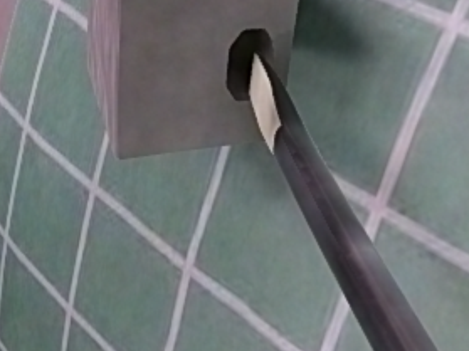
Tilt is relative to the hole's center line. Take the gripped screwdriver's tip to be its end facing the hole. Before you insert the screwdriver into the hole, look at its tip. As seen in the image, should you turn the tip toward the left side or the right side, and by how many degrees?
The left side, 4.9 degrees

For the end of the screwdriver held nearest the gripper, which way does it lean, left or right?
left

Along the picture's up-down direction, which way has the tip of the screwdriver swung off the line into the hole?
Downward
